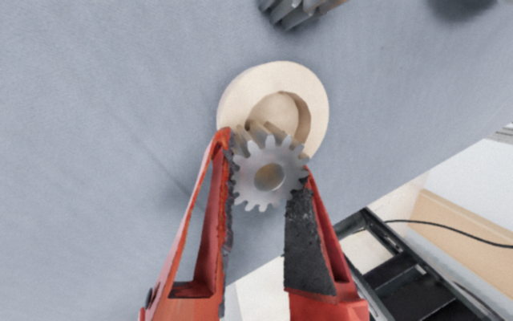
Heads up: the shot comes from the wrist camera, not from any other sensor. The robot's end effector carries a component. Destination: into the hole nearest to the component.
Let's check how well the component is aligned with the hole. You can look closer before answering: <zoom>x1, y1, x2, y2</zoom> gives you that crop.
<zoom>120, 30, 350, 260</zoom>
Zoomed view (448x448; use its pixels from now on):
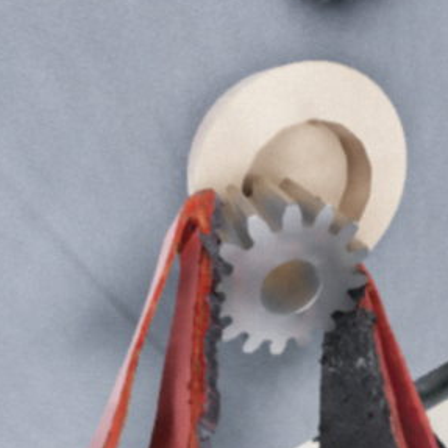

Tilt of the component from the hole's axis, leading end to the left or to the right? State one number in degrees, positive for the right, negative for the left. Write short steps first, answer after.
Leading end at x=262, y=243
20 mm back along its center line: x=284, y=277
If it were straight, that would be at x=285, y=277
The difference has a component of 1.5 px to the left
At about 3.78 px/mm, that's 1.5 / 3.78 = 0.4 mm
Its back end leans asin(0.4 / 20) = 1° that way, so its leading end points to the right
So: 1

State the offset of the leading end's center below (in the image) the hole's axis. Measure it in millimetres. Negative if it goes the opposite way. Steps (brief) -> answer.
Leading end at x=262, y=243, hole at x=310, y=196
Gap along the axis ≈ 3.8 mm
Pushed straight in, it lands at x=258, y=238
Its miss has a component of 35.9 px toward the bottom of the picture
Scale that way ≈ 2.96 px/mm
Offset = 35.9 / 2.96 = 12.1 mm
So: 12.1

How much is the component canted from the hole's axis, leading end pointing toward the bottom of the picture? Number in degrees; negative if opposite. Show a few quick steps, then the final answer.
Leading end at x=262, y=243
20 mm back along its center line: x=284, y=277
If it were straight, that would be at x=285, y=277
The difference has a component of 0.2 px toward the bottom of the picture
At about 3.36 px/mm, that's 0.2 / 3.36 = 0.1 mm
Its back end leans asin(0.1 / 20) = 0° that way
So: 0

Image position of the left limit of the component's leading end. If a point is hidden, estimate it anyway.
x=192, y=252

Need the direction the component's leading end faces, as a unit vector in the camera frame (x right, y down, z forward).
[-0.28, -0.46, 0.84]

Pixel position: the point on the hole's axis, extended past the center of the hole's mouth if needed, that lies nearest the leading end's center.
x=315, y=200
